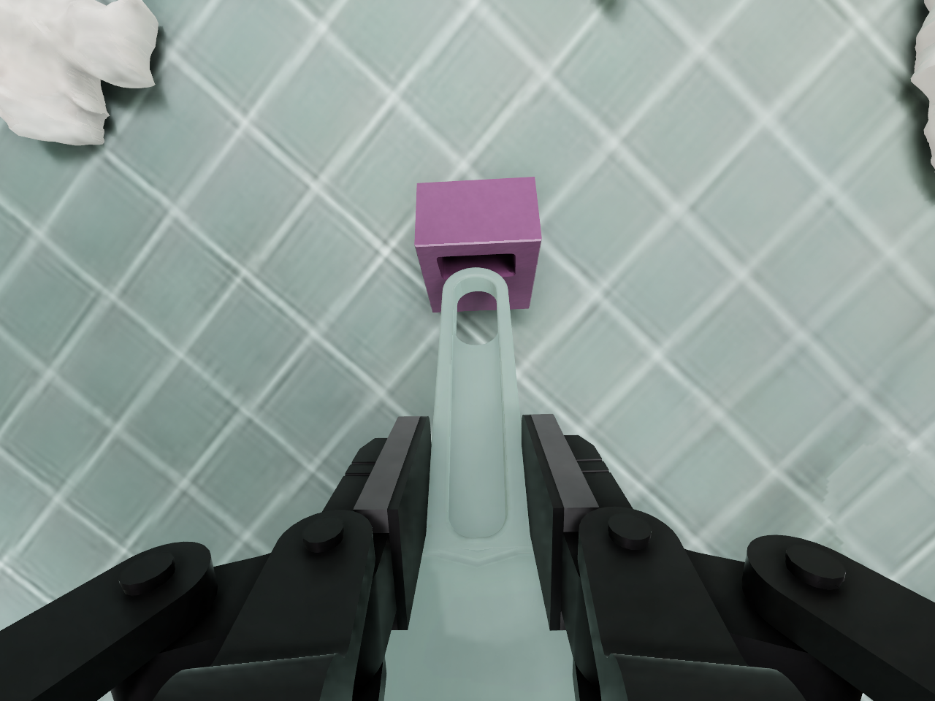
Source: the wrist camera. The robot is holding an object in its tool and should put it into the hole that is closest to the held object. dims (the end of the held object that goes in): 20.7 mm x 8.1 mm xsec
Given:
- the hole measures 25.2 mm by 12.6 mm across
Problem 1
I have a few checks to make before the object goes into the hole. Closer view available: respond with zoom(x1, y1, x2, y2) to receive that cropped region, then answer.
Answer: zoom(320, 240, 630, 550)
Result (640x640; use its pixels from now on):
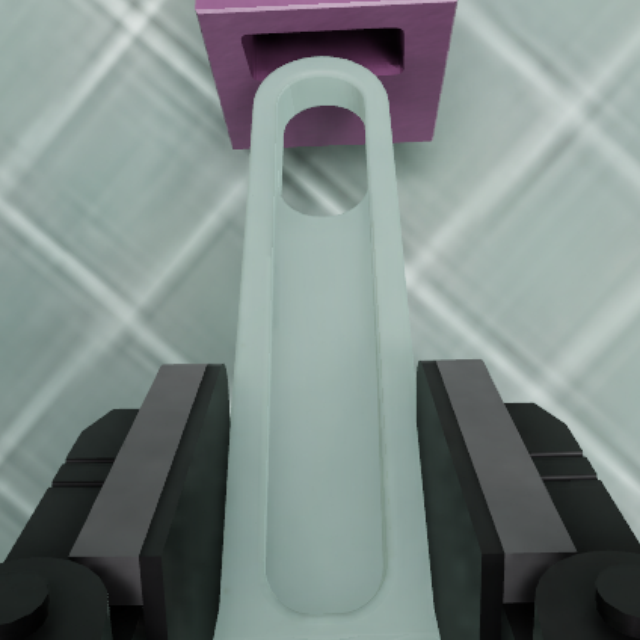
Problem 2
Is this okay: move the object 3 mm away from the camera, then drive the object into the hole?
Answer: No. That move goes the wrong way. Swing the object's rear end 10.3° away from the camera, pivoting on its leading end. Move the object 3 mm towards the camera. Then push it straight in.
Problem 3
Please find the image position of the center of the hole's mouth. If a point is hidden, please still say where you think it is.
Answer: [324, 55]
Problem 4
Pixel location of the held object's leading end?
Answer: [323, 71]
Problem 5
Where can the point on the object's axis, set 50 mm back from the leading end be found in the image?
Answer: [325, 360]
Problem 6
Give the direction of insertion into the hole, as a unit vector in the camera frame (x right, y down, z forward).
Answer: [-0.02, -0.92, 0.40]
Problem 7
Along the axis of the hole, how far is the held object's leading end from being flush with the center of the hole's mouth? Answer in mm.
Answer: 1 mm
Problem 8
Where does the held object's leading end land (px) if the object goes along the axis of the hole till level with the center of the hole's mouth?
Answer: [323, 65]
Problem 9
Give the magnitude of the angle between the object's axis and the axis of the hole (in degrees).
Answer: 10.4°
